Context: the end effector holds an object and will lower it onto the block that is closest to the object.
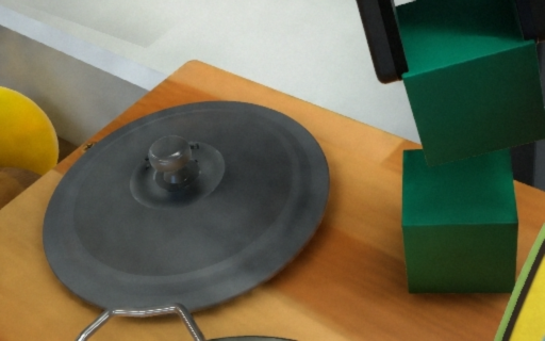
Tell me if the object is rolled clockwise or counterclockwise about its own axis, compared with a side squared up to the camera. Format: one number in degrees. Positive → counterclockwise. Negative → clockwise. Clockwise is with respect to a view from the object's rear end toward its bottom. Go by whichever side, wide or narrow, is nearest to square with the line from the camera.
3

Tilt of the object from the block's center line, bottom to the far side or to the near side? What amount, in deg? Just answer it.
Far side, 2°

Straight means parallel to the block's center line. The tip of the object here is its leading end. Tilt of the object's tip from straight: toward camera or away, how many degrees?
Away, 2°

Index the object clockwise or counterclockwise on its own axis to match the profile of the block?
Clockwise

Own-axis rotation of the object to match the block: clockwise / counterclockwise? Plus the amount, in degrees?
Clockwise, 7°

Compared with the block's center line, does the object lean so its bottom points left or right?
Right

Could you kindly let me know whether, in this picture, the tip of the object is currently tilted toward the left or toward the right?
The tip is tilted toward the right.

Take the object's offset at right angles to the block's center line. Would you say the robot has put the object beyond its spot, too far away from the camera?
Yes

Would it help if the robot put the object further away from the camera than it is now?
No

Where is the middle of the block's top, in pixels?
[457, 183]

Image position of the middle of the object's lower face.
[476, 115]

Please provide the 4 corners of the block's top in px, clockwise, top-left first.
[402, 148], [509, 144], [519, 223], [401, 226]

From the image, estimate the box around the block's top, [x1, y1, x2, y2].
[401, 144, 519, 226]

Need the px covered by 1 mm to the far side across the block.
2.7

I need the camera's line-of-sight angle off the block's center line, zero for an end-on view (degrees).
45°

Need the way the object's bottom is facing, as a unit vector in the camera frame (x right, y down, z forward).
[0.33, 0.68, 0.66]

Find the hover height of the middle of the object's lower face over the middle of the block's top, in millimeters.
18.3 mm

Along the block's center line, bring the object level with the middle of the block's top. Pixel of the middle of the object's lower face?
[476, 166]
